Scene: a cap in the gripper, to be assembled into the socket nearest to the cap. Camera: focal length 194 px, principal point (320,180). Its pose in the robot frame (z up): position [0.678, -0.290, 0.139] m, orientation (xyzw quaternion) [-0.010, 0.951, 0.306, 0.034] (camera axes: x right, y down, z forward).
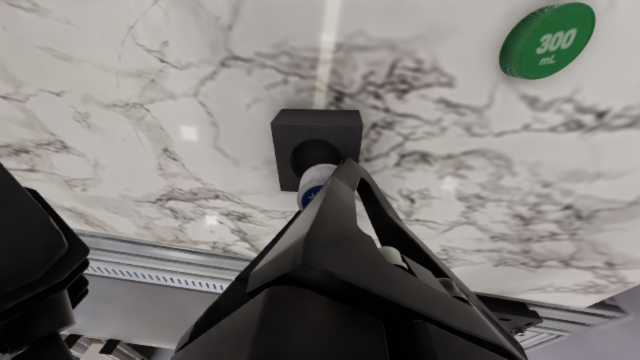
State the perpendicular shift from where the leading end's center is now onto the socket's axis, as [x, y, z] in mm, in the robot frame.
[7.0, -8.4, 0.0]
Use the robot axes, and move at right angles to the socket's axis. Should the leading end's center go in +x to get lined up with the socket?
yes
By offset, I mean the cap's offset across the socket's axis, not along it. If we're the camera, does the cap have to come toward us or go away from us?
toward us
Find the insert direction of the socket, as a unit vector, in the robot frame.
[0.00, 0.00, -1.00]
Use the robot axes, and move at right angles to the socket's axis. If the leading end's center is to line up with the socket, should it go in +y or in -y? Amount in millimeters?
8 mm -y
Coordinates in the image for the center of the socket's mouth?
(315,163)
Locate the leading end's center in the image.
(326,186)
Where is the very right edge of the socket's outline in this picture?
(342,166)
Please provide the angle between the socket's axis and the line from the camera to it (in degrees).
31
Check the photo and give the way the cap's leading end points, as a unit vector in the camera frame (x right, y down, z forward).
[0.08, -0.58, 0.81]
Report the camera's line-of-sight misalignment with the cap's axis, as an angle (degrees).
37
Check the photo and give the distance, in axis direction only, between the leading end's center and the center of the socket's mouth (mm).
11
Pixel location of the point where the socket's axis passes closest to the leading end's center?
(314,173)
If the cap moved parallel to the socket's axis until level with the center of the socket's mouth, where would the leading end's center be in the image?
(327,175)
